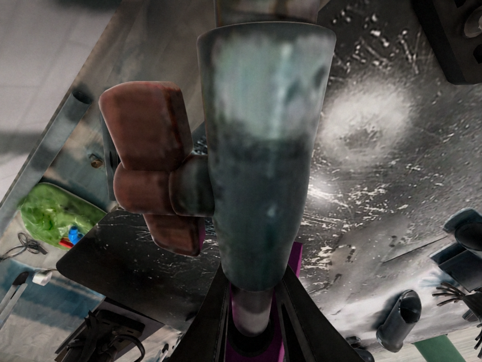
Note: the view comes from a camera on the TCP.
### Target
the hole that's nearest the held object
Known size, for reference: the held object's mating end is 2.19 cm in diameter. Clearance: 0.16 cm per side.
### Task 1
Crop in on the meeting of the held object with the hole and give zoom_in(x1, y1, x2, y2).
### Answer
zoom_in(130, 162, 330, 362)
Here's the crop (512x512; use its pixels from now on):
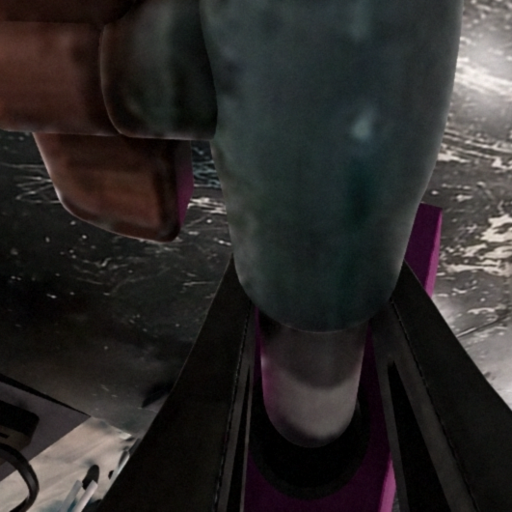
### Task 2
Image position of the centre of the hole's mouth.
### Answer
(307, 415)
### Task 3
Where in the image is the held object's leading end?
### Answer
(309, 389)
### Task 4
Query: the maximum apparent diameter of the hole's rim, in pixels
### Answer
130 px
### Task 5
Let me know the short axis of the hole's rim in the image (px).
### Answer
107 px
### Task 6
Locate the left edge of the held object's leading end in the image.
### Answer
(263, 398)
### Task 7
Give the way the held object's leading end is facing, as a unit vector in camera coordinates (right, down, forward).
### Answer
[0.01, 0.87, 0.50]
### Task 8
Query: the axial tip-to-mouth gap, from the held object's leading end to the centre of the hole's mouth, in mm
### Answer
3.5 mm
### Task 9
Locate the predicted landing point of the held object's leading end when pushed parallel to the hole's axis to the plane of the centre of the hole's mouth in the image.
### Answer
(310, 397)
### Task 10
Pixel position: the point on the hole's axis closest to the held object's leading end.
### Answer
(305, 407)
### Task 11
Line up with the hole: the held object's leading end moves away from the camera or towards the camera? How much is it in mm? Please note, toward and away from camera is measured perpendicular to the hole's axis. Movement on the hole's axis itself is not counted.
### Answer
Towards, 3.4 mm
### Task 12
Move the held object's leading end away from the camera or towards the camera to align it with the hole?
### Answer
Towards
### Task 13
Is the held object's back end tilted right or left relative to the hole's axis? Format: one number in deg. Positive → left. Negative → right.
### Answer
-6
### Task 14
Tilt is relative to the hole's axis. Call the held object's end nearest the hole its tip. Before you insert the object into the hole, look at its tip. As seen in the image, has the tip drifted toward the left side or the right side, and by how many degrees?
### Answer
The left side, 6 degrees
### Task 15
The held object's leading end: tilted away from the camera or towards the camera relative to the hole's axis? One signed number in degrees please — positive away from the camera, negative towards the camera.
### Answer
3
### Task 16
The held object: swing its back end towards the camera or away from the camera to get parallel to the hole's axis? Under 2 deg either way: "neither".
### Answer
Away
